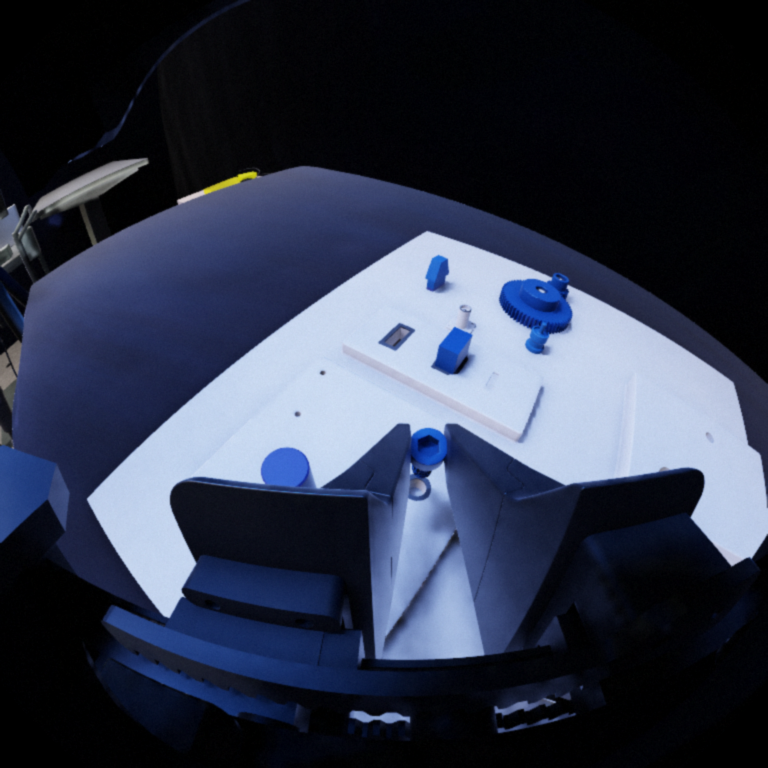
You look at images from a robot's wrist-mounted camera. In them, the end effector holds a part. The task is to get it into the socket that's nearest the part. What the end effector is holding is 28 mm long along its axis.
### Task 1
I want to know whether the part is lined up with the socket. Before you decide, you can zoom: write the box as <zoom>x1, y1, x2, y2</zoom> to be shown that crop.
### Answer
<zoom>360, 410, 480, 530</zoom>
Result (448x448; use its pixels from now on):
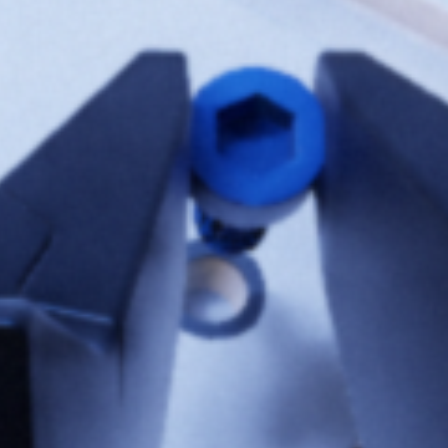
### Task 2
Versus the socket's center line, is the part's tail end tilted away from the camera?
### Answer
No
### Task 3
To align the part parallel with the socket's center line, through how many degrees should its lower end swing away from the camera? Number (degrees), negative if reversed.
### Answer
-13
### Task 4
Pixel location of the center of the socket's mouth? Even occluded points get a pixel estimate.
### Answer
(211, 288)
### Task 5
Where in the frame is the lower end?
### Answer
(231, 218)
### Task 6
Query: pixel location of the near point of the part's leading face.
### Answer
(220, 254)
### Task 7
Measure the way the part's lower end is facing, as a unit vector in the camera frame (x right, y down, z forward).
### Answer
[0.03, 0.48, 0.88]
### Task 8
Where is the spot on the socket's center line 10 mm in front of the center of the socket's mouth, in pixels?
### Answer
(222, 252)
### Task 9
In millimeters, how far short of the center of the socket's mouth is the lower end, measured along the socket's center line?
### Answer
18.2 mm
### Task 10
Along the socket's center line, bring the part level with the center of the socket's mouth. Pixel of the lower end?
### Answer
(209, 287)
